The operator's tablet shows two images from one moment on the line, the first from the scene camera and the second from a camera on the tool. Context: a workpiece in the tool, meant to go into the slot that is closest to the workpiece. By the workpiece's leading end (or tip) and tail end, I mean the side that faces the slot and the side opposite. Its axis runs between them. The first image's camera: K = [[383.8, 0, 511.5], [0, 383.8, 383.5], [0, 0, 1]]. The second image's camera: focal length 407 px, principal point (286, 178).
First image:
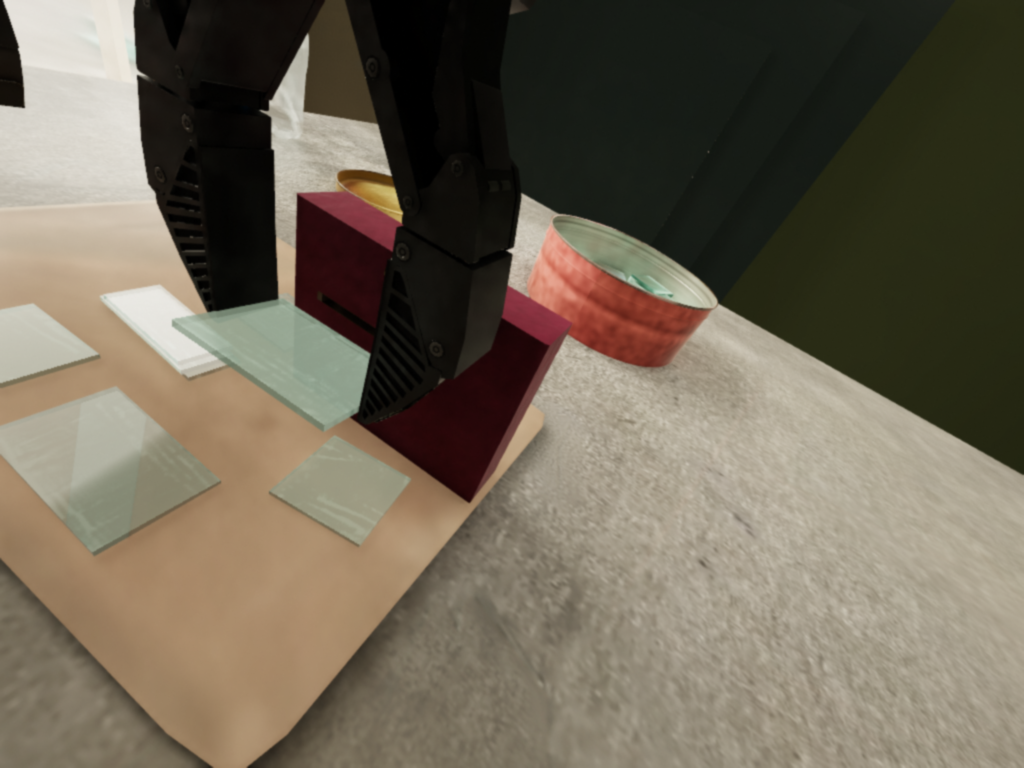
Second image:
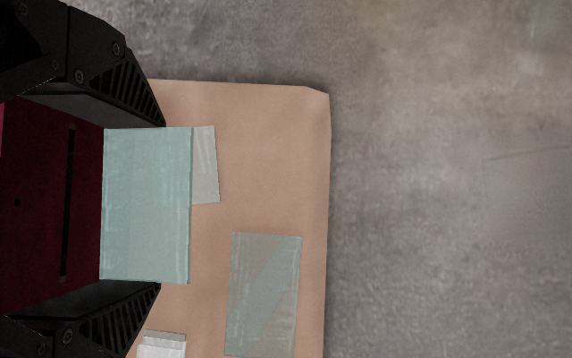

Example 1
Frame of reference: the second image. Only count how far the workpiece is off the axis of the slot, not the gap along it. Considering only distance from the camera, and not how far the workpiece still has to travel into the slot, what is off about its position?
It is too close to the camera
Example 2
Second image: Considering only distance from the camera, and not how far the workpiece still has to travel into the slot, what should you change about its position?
Move it farther from the camera
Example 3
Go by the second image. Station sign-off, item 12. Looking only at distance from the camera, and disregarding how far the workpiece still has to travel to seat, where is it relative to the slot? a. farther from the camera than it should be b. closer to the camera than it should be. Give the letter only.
b
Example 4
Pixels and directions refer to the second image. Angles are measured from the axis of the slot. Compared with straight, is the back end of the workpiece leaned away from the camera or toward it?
Toward the camera
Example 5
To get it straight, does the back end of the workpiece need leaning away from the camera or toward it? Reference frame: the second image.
Away from the camera
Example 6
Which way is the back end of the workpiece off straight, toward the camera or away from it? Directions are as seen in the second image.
Toward the camera, by 6°.
